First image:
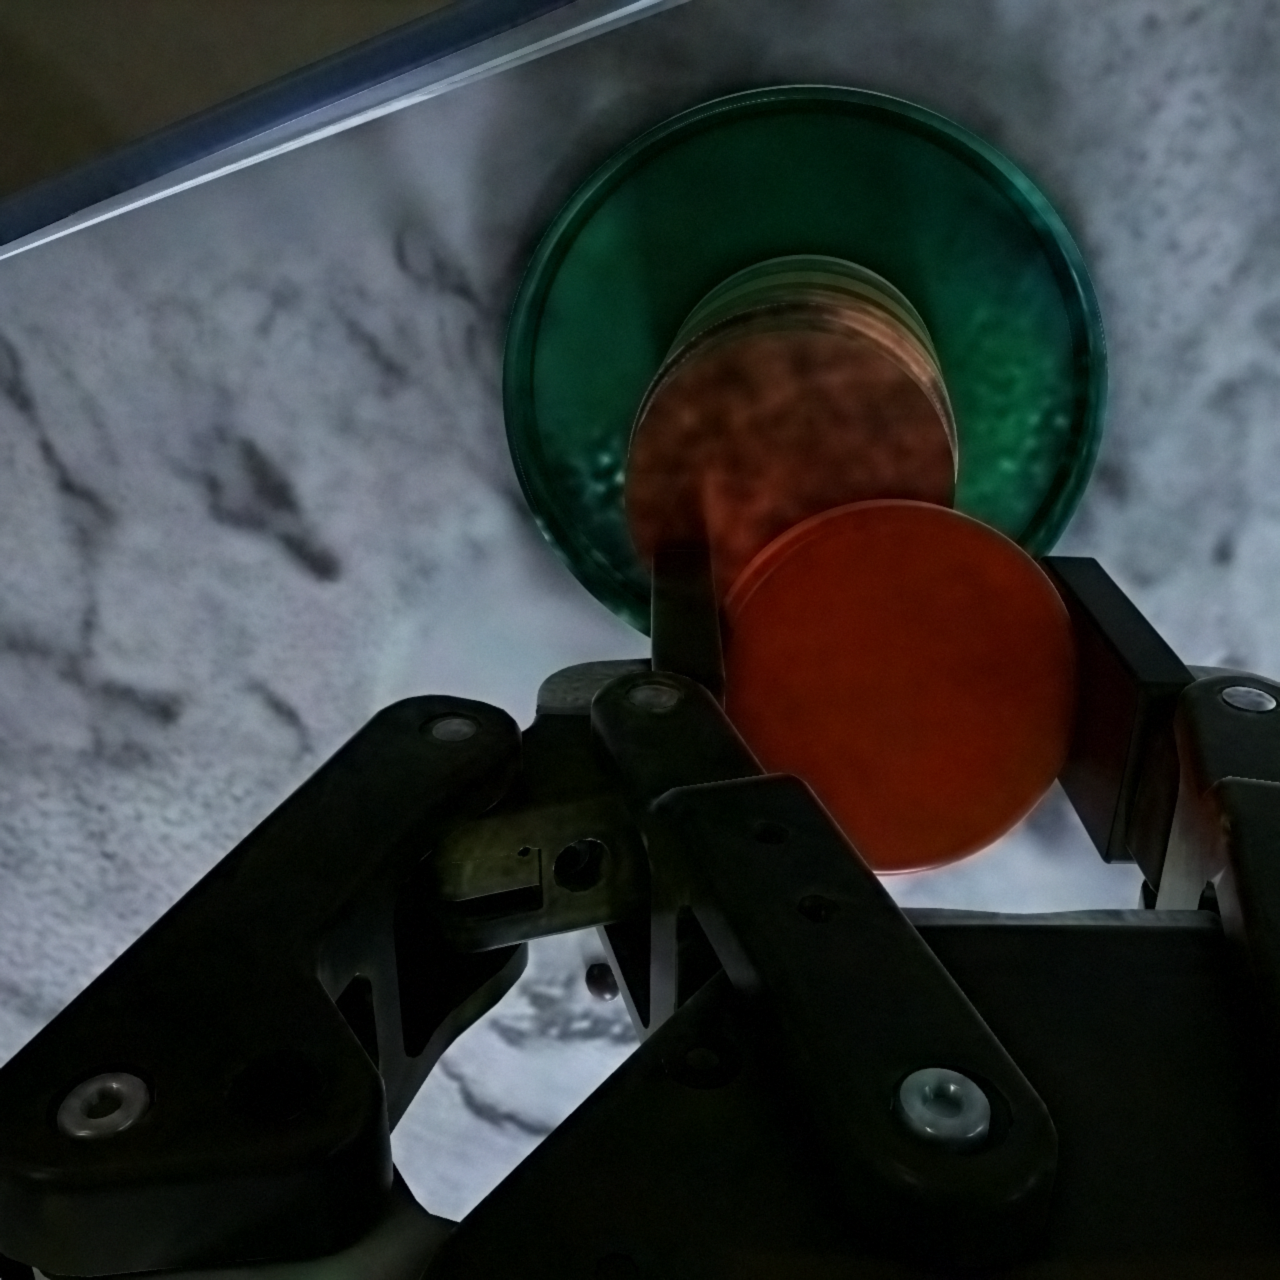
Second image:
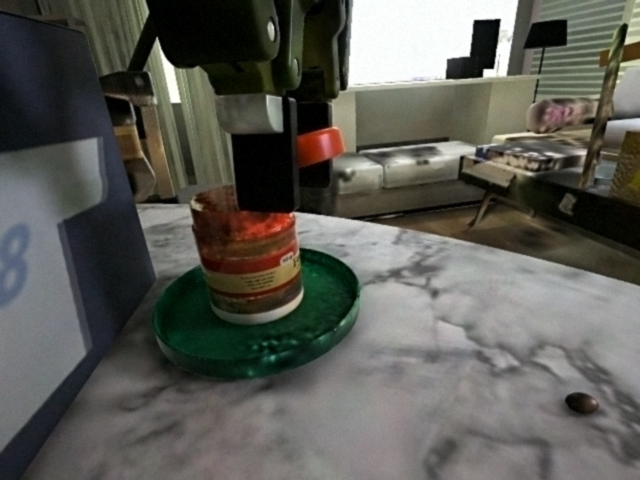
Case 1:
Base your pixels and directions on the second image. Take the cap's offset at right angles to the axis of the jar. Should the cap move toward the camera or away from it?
toward
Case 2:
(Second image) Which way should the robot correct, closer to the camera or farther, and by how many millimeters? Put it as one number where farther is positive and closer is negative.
-3.1 mm
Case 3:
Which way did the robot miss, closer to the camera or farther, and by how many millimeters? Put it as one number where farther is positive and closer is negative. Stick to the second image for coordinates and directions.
+3.1 mm
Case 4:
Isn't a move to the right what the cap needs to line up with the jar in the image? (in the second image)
No
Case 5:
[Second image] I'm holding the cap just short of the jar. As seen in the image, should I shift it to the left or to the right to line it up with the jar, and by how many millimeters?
To the left, 22.9 mm
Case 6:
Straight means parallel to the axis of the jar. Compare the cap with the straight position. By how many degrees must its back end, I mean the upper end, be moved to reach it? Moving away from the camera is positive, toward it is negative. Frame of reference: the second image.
-11°
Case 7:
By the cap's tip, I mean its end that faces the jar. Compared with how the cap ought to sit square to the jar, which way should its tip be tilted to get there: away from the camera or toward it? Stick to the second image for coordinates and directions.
Away from the camera
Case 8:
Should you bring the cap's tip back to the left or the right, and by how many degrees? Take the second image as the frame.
The left, 11°
